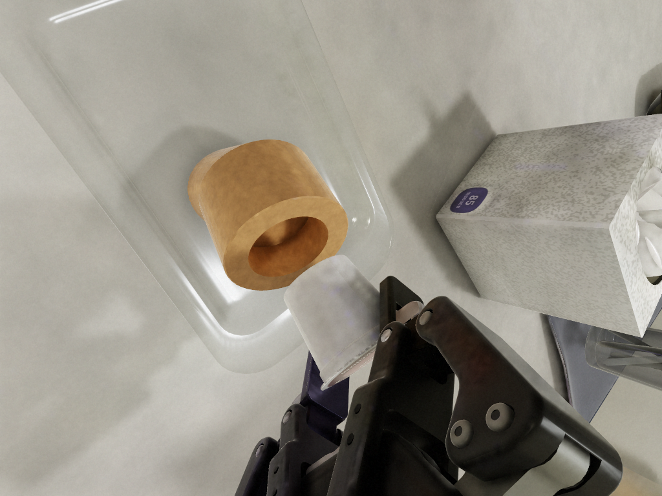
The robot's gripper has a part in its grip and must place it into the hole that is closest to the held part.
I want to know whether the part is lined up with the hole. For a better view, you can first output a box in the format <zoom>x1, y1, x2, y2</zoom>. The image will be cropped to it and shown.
<zoom>200, 190, 400, 390</zoom>
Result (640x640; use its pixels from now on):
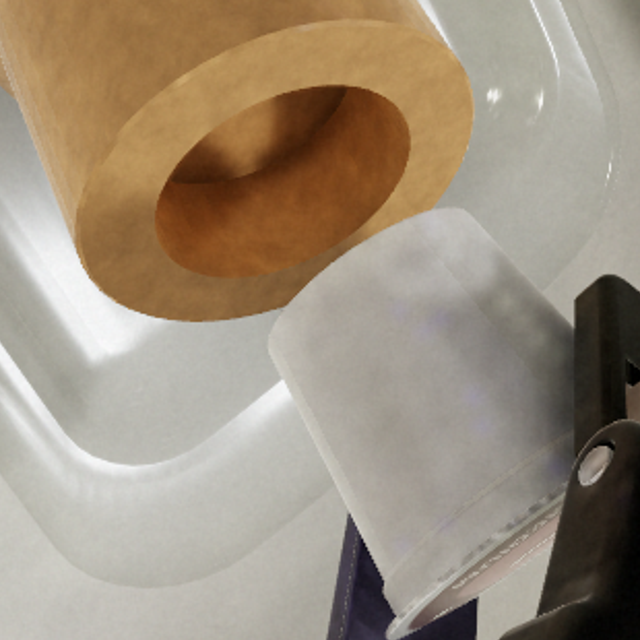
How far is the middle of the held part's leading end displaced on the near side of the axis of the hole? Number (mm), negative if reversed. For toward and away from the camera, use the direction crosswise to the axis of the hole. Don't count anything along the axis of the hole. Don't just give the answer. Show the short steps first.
Leading end at x=371, y=284, hole at x=287, y=187
Gap along the axis ≈ 17.1 mm
Pushed straight in, it lands at x=326, y=202
Its miss has a component of 31.4 px to the far side
Scale that way ≈ 3.8 px/mm
Offset = 31.4 / 3.8 = 8.3 mm
So: -8.3
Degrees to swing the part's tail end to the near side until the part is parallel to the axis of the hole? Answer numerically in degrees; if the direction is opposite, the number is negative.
+12
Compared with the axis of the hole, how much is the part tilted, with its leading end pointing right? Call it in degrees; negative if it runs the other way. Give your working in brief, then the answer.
Leading end at x=371, y=284
30 mm back along its center line: x=486, y=451
If it were straight, that would be at x=462, y=450
The difference has a component of 21.7 px right
At about 7.23 px/mm, that's 21.7 / 7.23 = 3.0 mm
Its tail end leans asin(3.0 / 30) = 6° that way, so its leading end points left
So: -6
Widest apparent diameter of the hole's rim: 275 px
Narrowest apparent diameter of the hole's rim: 162 px
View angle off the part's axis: 72°
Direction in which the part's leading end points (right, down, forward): [-0.55, -0.76, 0.35]
